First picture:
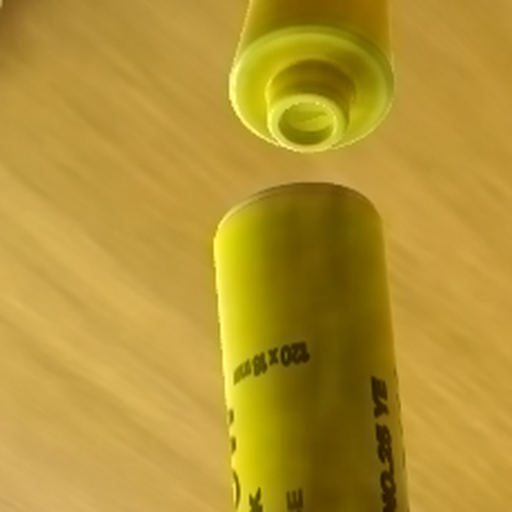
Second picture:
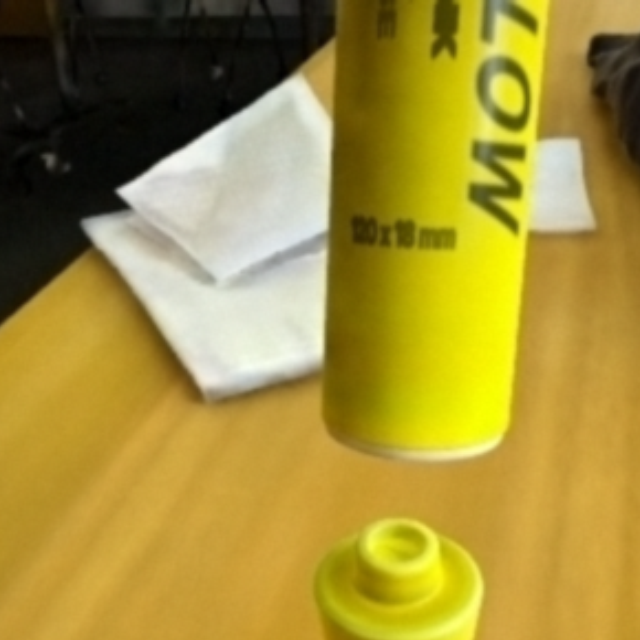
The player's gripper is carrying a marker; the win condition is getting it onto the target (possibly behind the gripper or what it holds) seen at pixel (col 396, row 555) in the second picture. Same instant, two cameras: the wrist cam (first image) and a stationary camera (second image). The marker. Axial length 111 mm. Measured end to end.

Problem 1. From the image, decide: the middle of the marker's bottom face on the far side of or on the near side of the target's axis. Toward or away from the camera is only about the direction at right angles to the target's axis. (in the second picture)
far side

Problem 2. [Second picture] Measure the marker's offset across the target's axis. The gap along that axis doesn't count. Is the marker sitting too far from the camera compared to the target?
Yes

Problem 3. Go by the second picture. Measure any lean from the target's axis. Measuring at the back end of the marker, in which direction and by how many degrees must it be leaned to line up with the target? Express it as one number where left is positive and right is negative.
+3°

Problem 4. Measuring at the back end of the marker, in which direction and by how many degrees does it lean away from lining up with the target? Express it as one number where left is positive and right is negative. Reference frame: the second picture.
-3°

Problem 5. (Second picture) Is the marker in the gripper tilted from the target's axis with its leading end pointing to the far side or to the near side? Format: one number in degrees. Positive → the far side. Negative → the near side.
-14

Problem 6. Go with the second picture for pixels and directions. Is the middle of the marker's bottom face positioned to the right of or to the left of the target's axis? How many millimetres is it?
1.6 mm right

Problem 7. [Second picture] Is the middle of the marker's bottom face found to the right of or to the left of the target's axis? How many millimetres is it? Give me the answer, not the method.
1.6 mm right
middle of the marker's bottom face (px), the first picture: [297, 225]
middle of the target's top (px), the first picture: [309, 112]
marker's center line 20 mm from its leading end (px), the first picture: [311, 389]
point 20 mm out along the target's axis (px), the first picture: [295, 245]
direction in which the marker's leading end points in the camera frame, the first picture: [-0.02, -0.94, 0.35]
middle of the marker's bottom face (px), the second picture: [412, 431]
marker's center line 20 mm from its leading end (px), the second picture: [426, 224]
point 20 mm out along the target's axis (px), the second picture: [395, 396]
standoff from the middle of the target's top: 15.3 mm
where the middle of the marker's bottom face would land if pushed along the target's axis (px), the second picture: [411, 548]
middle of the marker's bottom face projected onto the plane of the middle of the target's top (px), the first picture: [307, 125]
